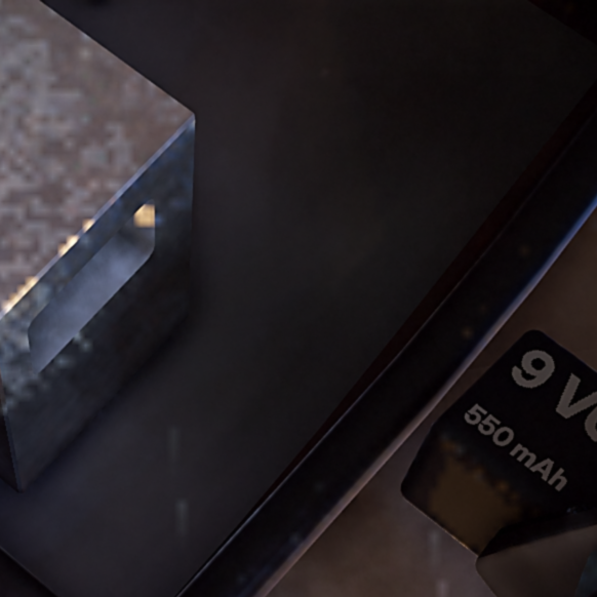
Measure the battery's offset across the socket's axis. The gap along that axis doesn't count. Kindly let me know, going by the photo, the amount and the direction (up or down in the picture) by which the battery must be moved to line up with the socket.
Down, 17.9 mm
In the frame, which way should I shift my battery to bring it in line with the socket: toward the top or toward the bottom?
bottom
